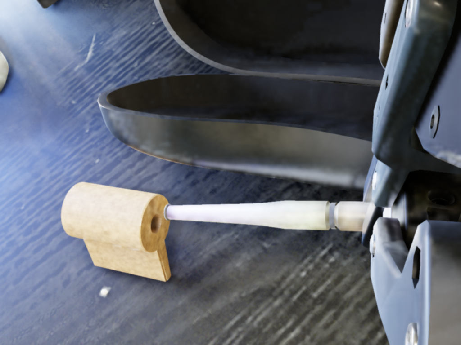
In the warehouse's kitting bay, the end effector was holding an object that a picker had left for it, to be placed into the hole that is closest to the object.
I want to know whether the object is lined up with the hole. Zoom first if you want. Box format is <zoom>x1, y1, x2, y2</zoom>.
<zoom>110, 130, 270, 290</zoom>
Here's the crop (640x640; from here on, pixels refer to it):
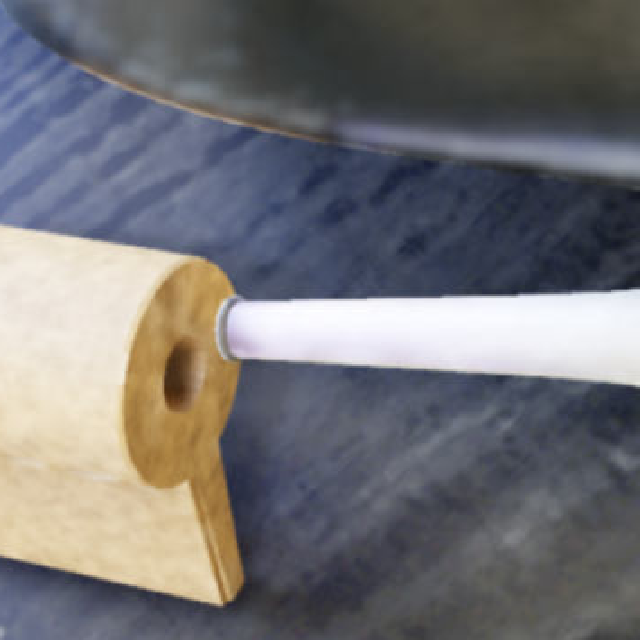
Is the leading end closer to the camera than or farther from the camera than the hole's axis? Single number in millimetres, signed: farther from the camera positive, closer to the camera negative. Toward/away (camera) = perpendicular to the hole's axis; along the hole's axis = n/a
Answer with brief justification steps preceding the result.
Leading end at [230, 329], hole at [184, 374]
Gap along the axis ≈ 10.0 mm
Pushed straight in, it lands at [136, 312]
Its miss has a component of 59.3 px closer to the camera
Scale that way ≈ 5.19 px/mm
Offset = 59.3 / 5.19 = 11.4 mm
Answer: -11.4
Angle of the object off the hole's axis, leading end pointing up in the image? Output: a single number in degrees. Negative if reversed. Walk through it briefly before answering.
Leading end at [230, 329]
30 mm back along its center line: [538, 336]
If it were straight, that would be at [536, 382]
The difference has a component of 45.4 px up in the image
At about 11.62 px/mm, that's 45.4 / 11.62 = 3.9 mm
Its back end leans asin(3.9 / 30) = 7° that way, so its leading end points down in the image
Answer: -7
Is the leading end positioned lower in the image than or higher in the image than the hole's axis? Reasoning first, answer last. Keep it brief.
Leading end at [230, 329], hole at [184, 374]
Gap along the axis ≈ 10.0 mm
Pushed straight in, it lands at [136, 312]
Its miss has a component of 52.1 px up in the image
Scale that way ≈ 10.53 px/mm
Offset = 52.1 / 10.53 = 4.9 mm
Answer: Higher
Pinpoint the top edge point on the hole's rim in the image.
[192, 332]
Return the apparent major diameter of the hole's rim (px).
83 px
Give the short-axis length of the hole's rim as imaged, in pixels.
40 px
